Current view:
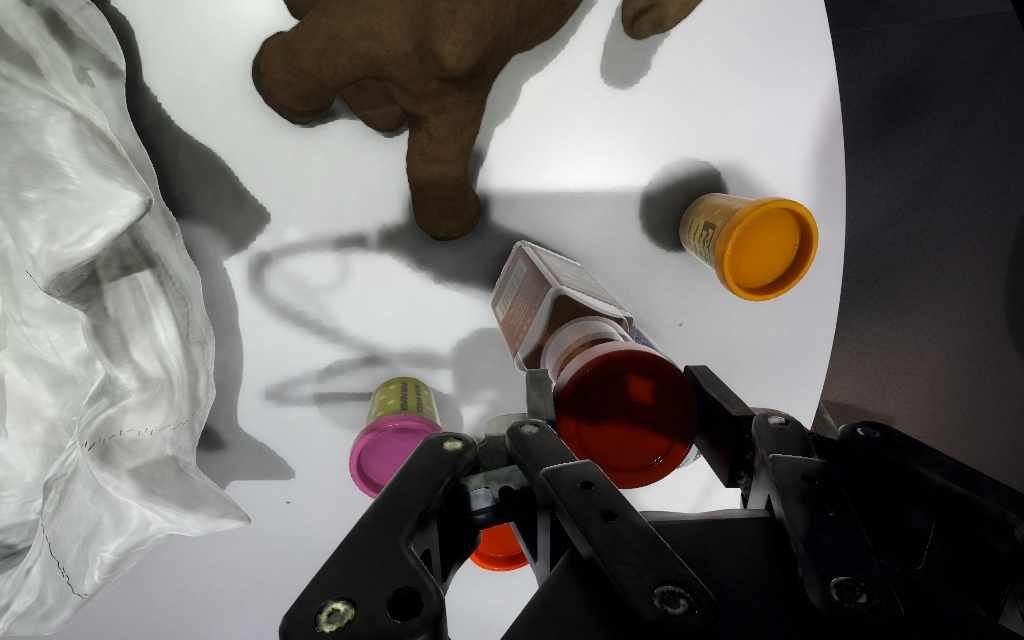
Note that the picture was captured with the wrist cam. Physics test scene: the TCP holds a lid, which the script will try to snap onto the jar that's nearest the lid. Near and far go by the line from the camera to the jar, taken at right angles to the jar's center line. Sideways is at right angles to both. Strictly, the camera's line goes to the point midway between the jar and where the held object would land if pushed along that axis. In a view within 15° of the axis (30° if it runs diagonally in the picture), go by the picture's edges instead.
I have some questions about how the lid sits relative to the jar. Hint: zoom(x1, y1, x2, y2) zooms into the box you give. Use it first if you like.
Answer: zoom(470, 270, 730, 530)
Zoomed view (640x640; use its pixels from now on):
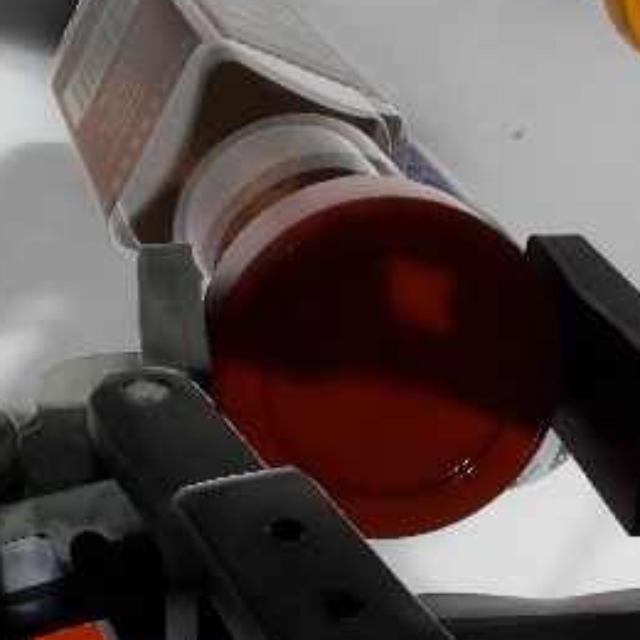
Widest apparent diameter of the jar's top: 246 px
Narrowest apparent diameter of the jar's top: 200 px
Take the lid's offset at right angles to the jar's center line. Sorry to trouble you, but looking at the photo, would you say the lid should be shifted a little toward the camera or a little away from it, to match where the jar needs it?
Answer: away
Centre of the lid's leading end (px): [363, 339]
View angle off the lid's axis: 22 degrees
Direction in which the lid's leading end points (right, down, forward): [-0.01, -0.14, 0.99]
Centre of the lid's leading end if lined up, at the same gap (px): [387, 369]
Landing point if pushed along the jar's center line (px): [293, 236]
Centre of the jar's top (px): [316, 264]
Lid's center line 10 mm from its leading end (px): [380, 364]
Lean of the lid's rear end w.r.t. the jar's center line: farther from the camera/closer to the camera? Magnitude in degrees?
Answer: Closer, 19 degrees
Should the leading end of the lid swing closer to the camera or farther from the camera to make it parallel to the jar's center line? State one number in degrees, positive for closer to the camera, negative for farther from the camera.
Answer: 19
